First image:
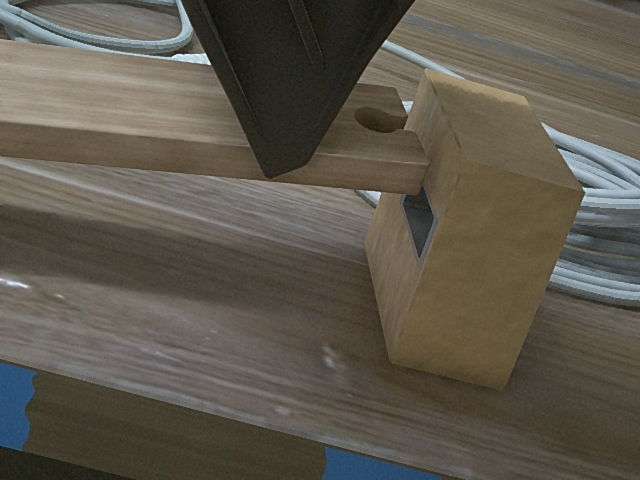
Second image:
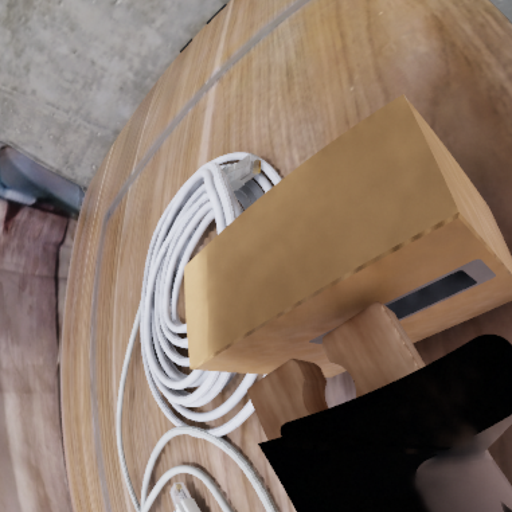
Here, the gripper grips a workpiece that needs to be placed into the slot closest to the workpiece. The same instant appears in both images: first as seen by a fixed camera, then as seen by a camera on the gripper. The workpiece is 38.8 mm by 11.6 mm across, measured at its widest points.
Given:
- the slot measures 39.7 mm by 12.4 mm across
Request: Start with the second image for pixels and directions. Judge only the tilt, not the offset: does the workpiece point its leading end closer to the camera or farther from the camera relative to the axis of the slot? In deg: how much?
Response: farther, 2 degrees
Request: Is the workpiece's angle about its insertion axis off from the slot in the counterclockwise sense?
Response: No.
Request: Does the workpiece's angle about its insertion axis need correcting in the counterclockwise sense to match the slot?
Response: Yes.
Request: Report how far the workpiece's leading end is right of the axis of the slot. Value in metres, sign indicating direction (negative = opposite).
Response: -0.021
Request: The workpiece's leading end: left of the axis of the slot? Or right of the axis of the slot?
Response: left
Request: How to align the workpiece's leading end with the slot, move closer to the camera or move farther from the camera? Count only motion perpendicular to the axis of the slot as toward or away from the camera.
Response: farther
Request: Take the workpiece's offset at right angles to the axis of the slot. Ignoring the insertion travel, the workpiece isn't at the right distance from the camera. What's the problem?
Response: It's too close to the camera.
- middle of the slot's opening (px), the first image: (417, 210)
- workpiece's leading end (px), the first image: (407, 140)
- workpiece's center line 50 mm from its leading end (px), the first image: (240, 121)
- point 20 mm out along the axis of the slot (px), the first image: (350, 192)
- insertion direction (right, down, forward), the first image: [0.95, 0.25, 0.17]
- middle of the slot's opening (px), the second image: (399, 310)
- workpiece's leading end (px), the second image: (317, 350)
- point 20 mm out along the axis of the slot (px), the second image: (422, 387)
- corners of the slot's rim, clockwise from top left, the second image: (323, 336), (461, 269), (478, 282), (352, 341)
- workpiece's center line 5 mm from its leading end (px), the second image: (326, 368)
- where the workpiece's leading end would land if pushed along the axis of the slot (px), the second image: (312, 327)
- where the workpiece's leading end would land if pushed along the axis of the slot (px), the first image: (426, 145)
